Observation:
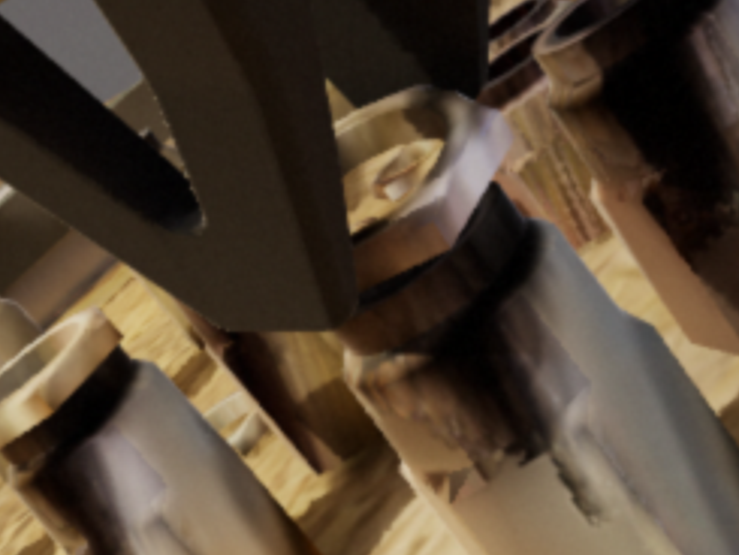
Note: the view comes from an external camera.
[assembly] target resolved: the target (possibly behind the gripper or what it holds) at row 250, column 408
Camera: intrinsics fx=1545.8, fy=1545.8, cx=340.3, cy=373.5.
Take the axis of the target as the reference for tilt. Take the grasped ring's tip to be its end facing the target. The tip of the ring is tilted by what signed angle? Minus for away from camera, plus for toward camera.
-14°
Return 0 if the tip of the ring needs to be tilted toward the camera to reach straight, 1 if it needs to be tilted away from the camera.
0
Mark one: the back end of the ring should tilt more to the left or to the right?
left
